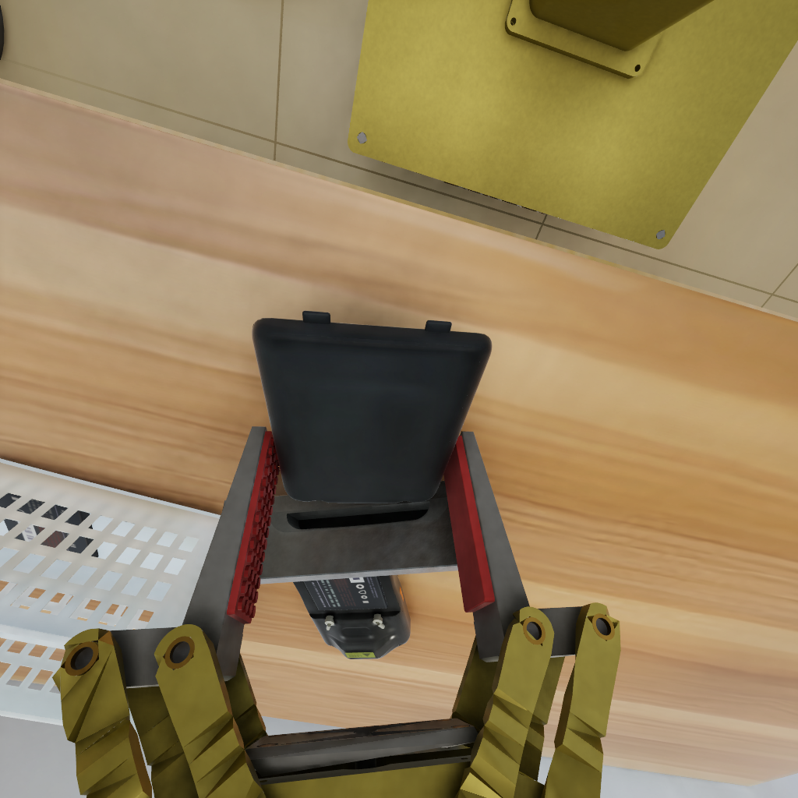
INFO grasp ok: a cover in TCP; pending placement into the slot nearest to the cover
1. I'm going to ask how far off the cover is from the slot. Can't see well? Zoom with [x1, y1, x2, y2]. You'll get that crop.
[30, 200, 500, 670]
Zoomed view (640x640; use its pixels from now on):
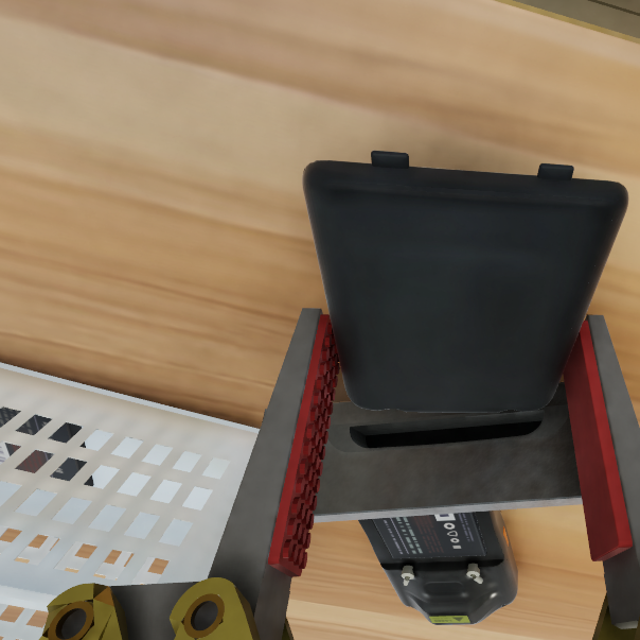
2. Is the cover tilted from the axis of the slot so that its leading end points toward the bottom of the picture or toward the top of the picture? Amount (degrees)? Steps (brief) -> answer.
Leading end at [452, 405]
50 mm back along its center line: [462, 305]
If it were straight, that would be at [404, 347]
The difference has a component of 45.4 px toward the top of the picture
At about 3.85 px/mm, that's 45.4 / 3.85 = 11.8 mm
Its back end leans asin(11.8 / 50) = 14° that way, so its leading end points toward the bottom of the picture
=> down, 14 deg
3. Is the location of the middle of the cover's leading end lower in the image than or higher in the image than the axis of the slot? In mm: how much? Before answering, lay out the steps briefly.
Leading end at [452, 405], slot at [445, 430]
Gap along the axis ≈ 9.6 mm
Pushed straight in, it lands at [458, 413]
Its miss has a component of 17.0 px toward the top of the picture
Scale that way ≈ 3.05 px/mm
Offset = 17.0 / 3.05 = 5.6 mm
=> higher, 5.6 mm
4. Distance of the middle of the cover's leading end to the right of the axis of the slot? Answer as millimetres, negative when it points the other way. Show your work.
Leading end at [452, 405], slot at [445, 430]
Gap along the axis ≈ 9.6 mm
Pushed straight in, it lands at [458, 413]
Its miss has a component of 12.4 px to the right
Scale that way ≈ 2.91 px/mm
Offset = 12.4 / 2.91 = 4.3 mm
=> 4.3
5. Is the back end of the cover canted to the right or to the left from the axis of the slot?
right
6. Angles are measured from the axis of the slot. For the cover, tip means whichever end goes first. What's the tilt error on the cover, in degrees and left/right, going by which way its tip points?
15° left
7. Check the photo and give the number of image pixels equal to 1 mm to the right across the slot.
2.9
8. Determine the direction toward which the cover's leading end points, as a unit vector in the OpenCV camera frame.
[-0.12, 0.70, 0.71]
